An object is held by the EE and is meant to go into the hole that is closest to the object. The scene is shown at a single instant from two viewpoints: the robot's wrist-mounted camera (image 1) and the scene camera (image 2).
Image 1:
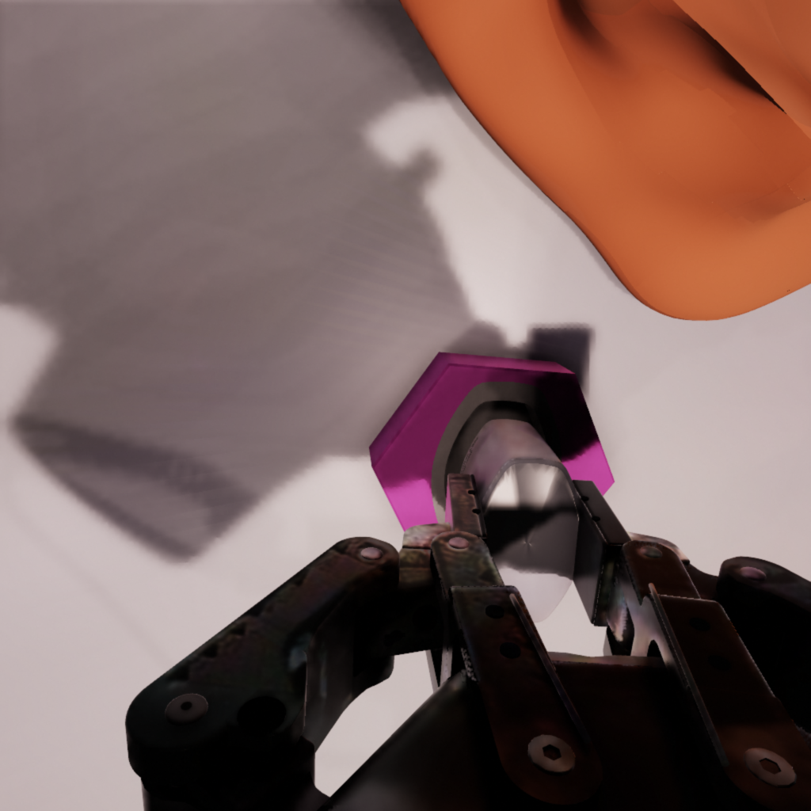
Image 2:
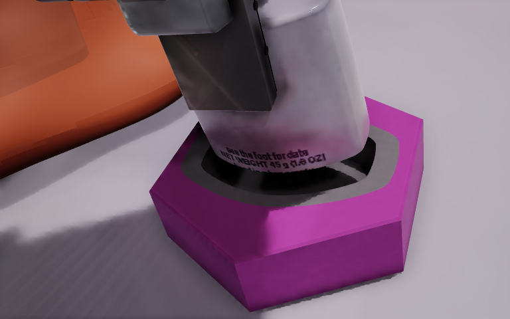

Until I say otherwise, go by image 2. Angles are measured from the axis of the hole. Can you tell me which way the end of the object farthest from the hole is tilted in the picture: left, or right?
Left
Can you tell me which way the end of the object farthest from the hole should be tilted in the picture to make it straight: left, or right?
Right
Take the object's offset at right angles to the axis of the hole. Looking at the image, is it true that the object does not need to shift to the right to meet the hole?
Yes
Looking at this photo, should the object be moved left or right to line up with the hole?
It should be moved left.
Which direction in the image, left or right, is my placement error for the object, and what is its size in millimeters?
Right, 1.9 mm
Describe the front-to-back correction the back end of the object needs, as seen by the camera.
Leaning away from the camera
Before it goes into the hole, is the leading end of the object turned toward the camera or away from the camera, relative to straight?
away
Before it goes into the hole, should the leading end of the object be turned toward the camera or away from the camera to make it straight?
toward
